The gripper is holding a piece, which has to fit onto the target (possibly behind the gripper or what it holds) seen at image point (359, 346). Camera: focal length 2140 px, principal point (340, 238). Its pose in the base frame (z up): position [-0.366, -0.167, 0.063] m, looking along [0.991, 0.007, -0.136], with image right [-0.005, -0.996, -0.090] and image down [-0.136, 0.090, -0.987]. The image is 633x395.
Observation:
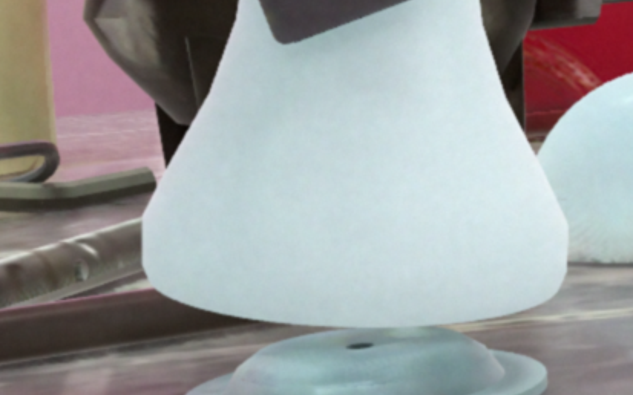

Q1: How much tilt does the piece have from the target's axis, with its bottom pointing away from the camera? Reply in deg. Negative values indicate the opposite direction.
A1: 4

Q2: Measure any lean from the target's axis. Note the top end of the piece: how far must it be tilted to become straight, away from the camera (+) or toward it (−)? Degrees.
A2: 4°

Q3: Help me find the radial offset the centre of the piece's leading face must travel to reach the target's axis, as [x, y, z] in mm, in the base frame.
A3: [0.0, 0.0, 0.0]

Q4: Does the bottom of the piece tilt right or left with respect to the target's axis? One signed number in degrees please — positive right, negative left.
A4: -6

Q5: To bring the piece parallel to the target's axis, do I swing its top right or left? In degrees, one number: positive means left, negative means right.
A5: 6

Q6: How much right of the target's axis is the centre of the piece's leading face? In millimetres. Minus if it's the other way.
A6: 0.0

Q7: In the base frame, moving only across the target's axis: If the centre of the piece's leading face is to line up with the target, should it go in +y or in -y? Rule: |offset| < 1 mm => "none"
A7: none

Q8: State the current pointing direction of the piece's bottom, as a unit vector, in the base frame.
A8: [0.08, 0.11, -0.99]
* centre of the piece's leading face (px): (353, 275)
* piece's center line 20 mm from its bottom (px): (356, 132)
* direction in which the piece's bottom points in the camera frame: [-0.02, 0.98, 0.21]
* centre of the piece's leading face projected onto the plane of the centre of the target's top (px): (360, 346)
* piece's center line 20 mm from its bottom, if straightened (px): (340, 131)
